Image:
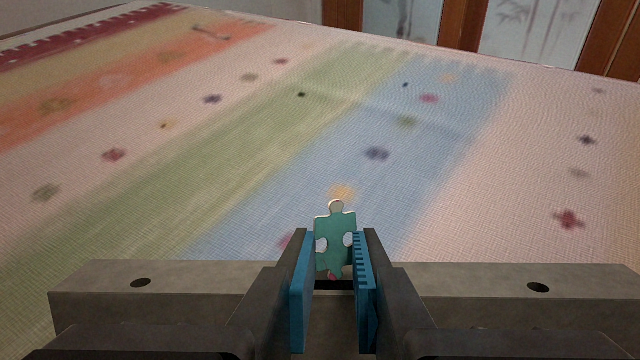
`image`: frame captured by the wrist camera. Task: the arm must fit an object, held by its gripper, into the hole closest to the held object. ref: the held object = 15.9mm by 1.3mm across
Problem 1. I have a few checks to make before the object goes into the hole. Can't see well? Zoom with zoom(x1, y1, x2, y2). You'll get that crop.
zoom(270, 180, 400, 310)
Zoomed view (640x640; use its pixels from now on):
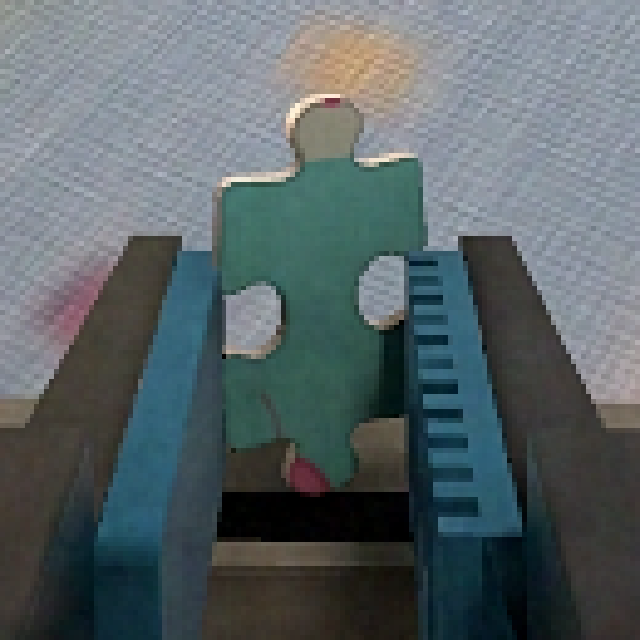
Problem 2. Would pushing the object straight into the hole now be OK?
No. Roll the object 24.7° clockwise, as seen from its tail end. Then slide it straight in.
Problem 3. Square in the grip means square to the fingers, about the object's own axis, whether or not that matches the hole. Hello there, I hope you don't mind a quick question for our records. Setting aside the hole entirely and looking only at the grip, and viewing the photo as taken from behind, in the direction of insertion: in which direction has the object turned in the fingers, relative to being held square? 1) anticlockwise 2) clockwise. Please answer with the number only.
1
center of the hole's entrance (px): (315, 516)
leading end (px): (320, 490)
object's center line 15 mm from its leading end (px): (320, 294)
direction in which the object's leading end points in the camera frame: [0.01, 0.97, 0.25]
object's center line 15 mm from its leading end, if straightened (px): (319, 294)
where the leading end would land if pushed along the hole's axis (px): (320, 516)
